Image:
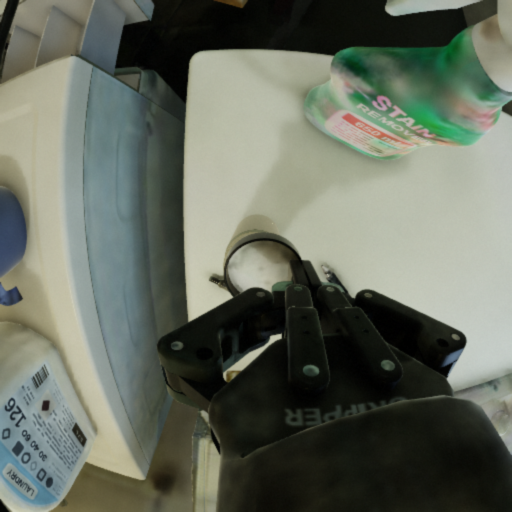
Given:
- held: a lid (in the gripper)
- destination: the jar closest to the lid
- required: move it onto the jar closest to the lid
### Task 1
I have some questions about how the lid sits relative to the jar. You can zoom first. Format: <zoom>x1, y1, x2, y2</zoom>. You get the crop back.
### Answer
<zoom>210, 210, 340, 340</zoom>
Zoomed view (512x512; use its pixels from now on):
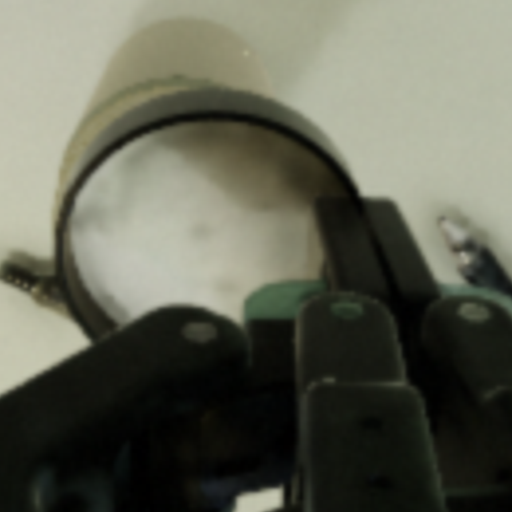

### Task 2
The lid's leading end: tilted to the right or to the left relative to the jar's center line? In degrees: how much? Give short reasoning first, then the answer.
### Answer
Leading end at (212, 227)
10 mm back along its center line: (213, 253)
If it were straight, that would be at (213, 247)
The difference has a component of 0.6 px to the right
At about 6.18 px/mm, that's 0.6 / 6.18 = 0.1 mm
Its back end leans asin(0.1 / 10) = 1° that way, so its leading end points to the left
Answer: 1° left

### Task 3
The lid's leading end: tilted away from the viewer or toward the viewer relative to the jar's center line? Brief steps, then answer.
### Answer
If it were straight, the lid would be seen about 19° from end-on
It's seen about 25° from end-on
Its back end leans 25 - 19 = 6° away from the viewer, so its leading end points toward the viewer
Answer: toward

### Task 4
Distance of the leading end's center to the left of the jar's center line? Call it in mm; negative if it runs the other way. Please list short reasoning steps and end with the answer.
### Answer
Leading end at (212, 227), jar at (176, 232)
Gap along the axis ≈ 2.8 mm
Pushed straight on, it lands at (212, 222)
Its miss has a component of 35.3 px to the right
Scale that way ≈ 5.76 px/mm
Offset = 35.3 / 5.76 = 6.1 mm
Answer: -6.1

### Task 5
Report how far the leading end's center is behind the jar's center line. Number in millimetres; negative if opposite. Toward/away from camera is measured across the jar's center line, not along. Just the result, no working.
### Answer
-1.9

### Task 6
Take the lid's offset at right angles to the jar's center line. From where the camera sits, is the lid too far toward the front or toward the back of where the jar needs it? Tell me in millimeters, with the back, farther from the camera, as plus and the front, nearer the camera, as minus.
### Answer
-1.9 mm
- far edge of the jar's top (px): (176, 345)
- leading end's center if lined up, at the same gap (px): (176, 237)
